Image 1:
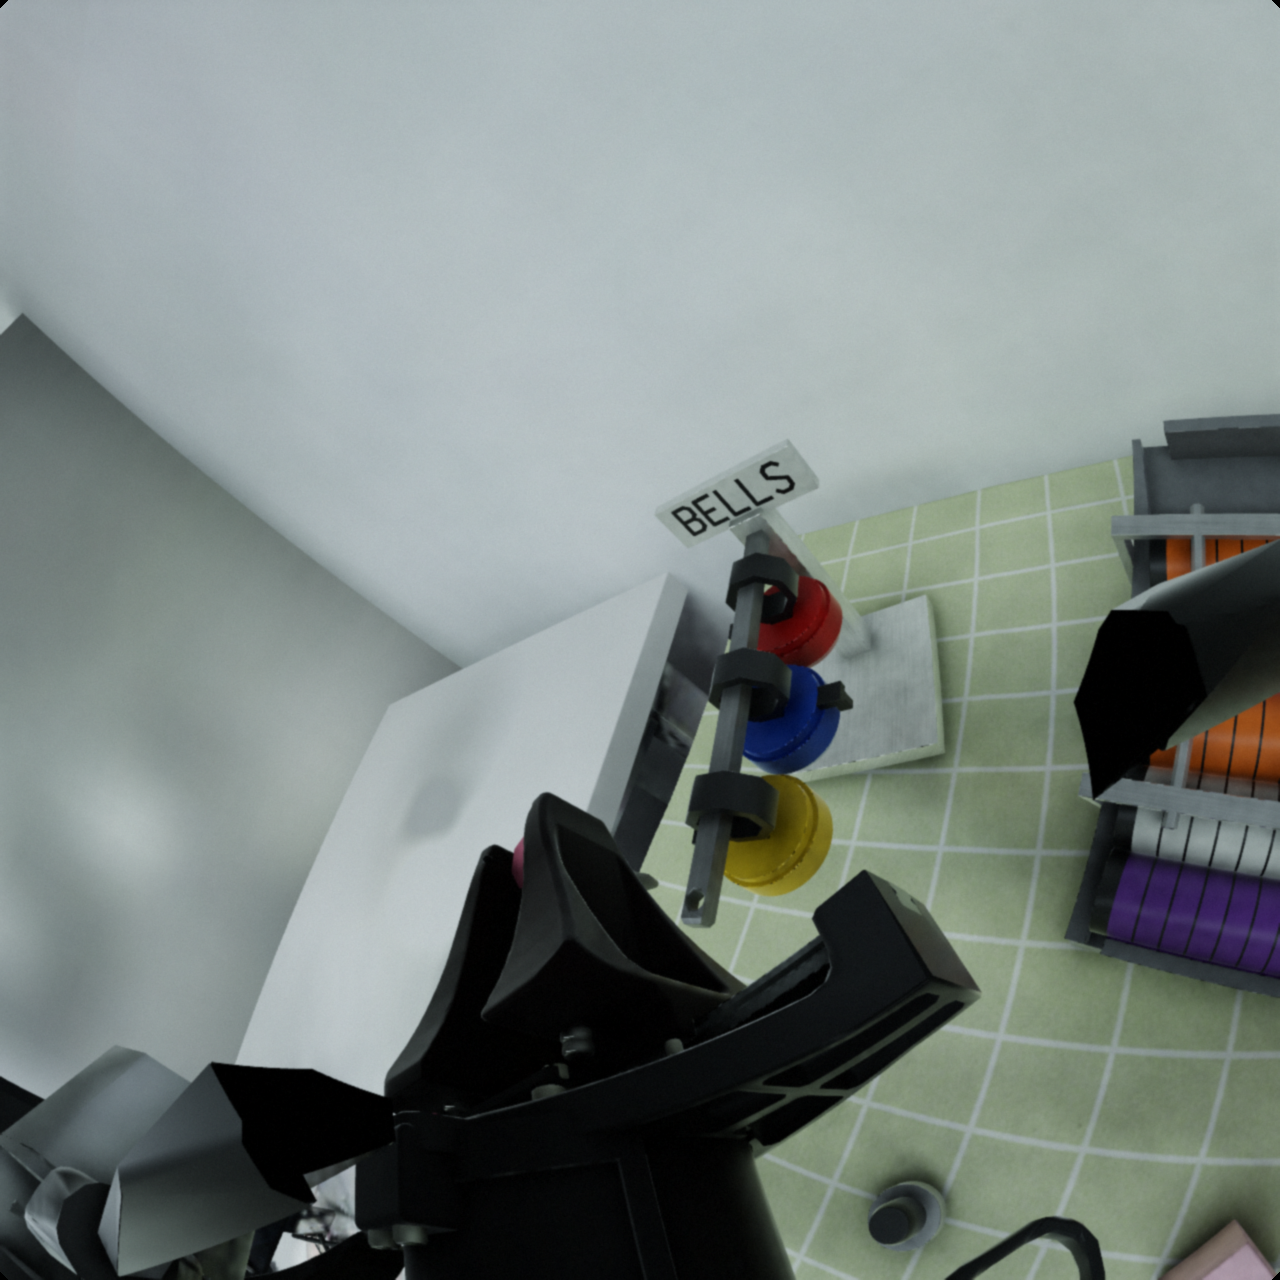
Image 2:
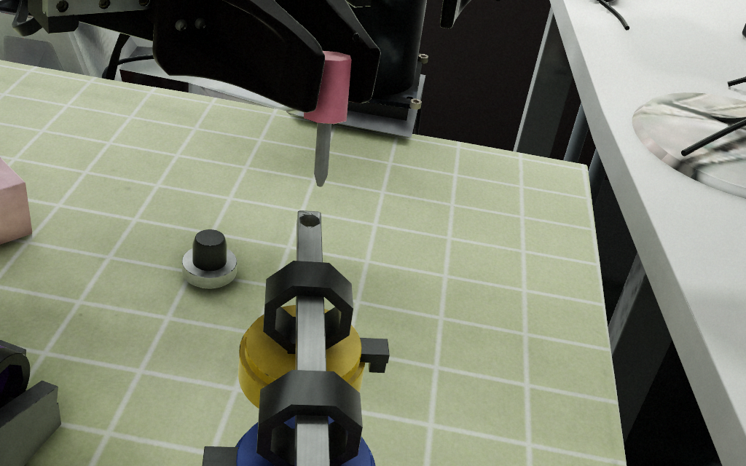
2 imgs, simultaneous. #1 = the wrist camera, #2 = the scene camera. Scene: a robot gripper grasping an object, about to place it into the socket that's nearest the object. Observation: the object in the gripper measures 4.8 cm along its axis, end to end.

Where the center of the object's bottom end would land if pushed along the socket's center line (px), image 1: (688, 899)
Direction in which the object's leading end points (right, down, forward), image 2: [-0.09, 0.91, 0.40]

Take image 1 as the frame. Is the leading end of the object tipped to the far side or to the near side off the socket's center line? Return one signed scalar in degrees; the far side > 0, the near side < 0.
5
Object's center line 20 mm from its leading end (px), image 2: (323, 133)
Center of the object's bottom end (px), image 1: (656, 884)
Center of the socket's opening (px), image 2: (309, 220)
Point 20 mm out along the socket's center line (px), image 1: (653, 880)
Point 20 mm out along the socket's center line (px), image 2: (314, 175)
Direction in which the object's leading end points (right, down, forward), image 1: [0.68, 0.38, 0.63]
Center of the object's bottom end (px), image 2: (319, 186)
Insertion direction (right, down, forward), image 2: [-0.13, 0.81, 0.58]

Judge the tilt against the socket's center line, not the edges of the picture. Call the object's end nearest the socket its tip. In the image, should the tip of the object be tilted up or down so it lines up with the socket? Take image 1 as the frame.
down

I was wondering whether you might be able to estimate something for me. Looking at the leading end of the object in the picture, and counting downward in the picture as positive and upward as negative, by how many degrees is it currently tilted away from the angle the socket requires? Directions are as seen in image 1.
-11°

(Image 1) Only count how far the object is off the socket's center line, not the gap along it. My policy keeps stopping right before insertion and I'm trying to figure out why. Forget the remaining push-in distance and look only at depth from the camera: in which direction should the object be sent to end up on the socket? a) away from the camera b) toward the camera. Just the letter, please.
b

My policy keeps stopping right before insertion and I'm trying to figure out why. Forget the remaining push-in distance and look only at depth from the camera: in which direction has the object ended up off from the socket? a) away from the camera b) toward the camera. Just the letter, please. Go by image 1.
a
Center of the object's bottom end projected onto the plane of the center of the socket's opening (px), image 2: (316, 221)
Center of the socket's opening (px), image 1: (694, 899)
